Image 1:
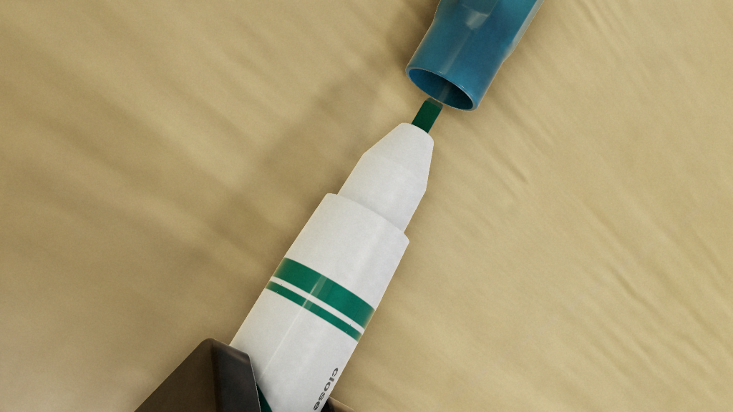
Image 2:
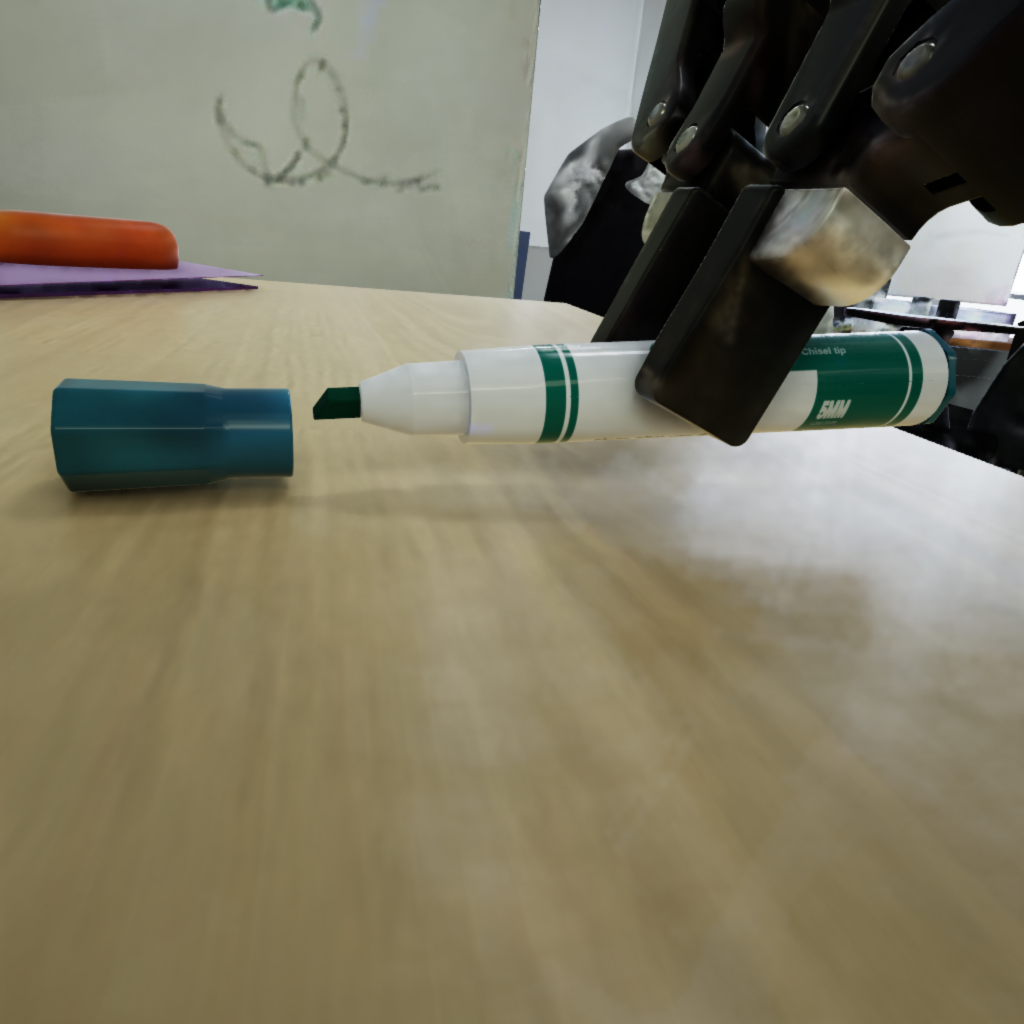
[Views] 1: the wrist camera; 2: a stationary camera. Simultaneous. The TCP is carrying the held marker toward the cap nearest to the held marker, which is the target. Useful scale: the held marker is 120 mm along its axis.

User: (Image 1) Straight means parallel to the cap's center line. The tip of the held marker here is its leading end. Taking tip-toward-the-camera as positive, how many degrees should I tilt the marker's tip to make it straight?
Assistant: 4 degrees
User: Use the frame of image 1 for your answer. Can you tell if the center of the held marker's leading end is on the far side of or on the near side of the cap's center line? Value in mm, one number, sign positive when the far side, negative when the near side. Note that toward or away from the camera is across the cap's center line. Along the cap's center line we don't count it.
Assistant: -5.6
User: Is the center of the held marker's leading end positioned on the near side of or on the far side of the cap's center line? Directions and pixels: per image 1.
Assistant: near side
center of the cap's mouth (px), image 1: x=440, y=89
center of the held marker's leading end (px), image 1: x=437, y=98
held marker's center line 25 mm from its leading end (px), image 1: x=365, y=222
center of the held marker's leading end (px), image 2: x=312, y=408
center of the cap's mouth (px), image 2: x=290, y=432
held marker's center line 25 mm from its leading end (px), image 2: x=463, y=401
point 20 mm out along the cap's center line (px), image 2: x=409, y=431
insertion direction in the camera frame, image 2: [-0.94, 0.05, -0.32]
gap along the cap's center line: 3.4 mm
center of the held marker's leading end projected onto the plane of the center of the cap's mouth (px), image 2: x=290, y=408
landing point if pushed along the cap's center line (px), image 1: x=447, y=81
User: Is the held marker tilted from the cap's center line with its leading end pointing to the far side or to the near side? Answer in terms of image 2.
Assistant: far side
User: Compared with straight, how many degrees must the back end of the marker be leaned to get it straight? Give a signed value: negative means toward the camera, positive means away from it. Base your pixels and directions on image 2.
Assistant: +3°
